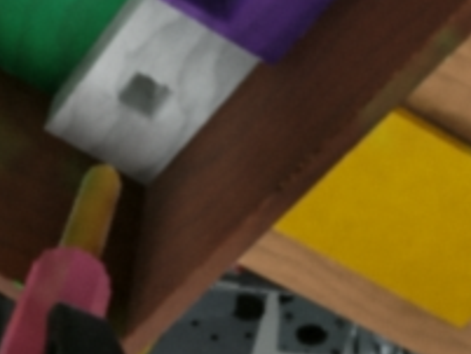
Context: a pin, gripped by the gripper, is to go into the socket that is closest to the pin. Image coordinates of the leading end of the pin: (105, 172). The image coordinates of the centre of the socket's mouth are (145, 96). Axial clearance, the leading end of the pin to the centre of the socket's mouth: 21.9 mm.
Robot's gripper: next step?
Tilt the pin's rear end 3° to the right and 13° away from the viewer, pivoting on its leading end. Shift the pin 4.6 mm to the right. Then slide it straight in.
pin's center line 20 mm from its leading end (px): (83, 241)
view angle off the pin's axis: 32°
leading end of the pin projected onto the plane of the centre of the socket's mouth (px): (122, 91)
